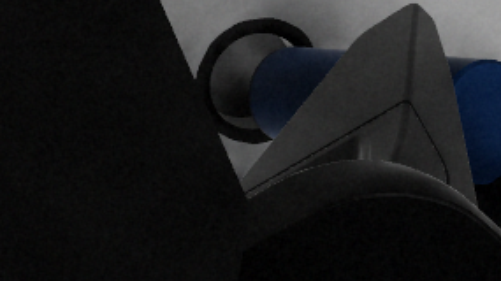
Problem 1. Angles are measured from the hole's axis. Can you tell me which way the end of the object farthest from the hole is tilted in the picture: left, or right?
Right

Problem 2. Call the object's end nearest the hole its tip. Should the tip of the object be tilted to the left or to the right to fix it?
The tip should be tilted to the right.

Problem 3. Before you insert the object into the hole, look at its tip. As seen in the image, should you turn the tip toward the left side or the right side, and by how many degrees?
The right side, 12 degrees

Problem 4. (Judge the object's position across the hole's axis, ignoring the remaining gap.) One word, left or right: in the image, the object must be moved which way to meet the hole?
left

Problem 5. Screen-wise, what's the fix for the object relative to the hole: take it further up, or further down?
Take it further up on the screen.

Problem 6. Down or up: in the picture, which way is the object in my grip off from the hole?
down

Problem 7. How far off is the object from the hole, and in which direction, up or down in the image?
1.2 mm down

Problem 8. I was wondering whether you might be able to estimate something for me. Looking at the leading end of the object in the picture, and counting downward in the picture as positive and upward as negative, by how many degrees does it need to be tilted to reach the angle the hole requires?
-9°

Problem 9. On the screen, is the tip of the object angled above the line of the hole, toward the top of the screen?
No
